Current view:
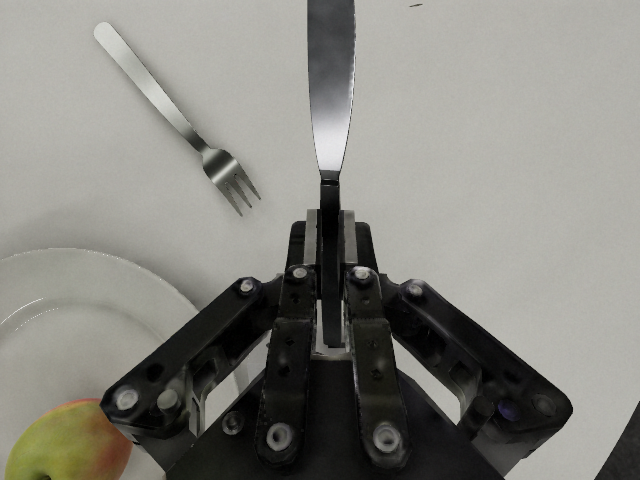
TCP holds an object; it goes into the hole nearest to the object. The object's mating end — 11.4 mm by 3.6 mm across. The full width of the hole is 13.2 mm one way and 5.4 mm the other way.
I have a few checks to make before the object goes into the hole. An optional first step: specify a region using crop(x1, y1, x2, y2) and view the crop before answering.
crop(270, 270, 370, 370)
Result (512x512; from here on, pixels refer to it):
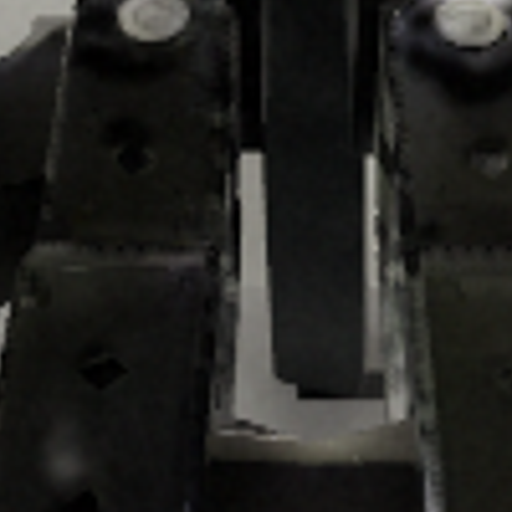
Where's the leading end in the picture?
(319, 379)
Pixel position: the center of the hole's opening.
(351, 385)
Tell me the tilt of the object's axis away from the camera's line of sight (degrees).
39 degrees
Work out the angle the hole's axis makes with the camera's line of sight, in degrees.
49 degrees
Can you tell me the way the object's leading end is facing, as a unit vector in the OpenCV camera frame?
[0.03, 0.82, 0.57]
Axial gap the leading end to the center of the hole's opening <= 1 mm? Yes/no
Yes
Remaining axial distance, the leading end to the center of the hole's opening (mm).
0.5 mm
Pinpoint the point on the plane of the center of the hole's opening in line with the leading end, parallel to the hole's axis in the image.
(319, 382)
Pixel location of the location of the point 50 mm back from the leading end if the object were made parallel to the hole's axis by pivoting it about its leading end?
(317, 19)
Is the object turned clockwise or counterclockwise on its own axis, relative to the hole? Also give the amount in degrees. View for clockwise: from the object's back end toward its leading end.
Clockwise, 12 degrees
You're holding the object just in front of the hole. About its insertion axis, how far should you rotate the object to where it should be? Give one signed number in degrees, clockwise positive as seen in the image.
-12°
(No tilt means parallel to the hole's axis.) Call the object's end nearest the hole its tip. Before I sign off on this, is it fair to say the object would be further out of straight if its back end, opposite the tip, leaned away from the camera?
No
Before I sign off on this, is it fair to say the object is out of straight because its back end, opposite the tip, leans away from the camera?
No
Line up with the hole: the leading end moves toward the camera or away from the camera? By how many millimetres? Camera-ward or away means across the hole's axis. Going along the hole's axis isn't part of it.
Toward, 0.5 mm
